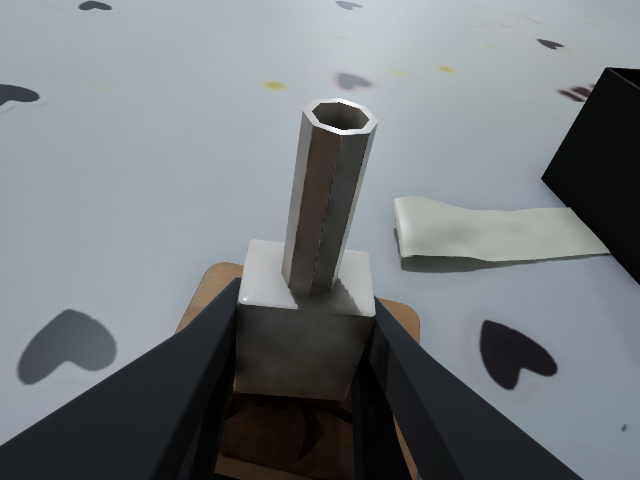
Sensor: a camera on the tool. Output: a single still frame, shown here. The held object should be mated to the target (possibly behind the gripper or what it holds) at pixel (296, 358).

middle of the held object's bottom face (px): (292, 364)
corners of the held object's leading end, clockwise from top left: (244, 329), (343, 338), (345, 402), (233, 393)
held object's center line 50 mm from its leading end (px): (317, 236)
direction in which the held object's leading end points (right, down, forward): [-0.15, 0.72, 0.67]
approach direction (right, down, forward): [-0.15, 0.72, 0.68]
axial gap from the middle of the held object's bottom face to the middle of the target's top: 2.8 mm
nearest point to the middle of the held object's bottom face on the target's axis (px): (297, 353)
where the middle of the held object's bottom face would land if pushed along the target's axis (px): (291, 369)

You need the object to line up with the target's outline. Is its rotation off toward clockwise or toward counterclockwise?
It's off toward counterclockwise.

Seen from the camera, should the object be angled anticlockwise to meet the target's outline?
No

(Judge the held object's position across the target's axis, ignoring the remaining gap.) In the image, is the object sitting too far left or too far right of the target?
Left

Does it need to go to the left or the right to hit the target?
right

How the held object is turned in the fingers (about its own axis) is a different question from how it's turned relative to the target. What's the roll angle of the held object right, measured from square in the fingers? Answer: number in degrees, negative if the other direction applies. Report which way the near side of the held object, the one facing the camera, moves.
1

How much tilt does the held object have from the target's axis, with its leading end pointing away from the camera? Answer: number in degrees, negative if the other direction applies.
0

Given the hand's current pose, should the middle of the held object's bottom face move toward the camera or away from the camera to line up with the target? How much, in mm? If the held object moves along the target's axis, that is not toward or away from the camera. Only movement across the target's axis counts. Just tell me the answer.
away, 3.9 mm

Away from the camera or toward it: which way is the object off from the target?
toward
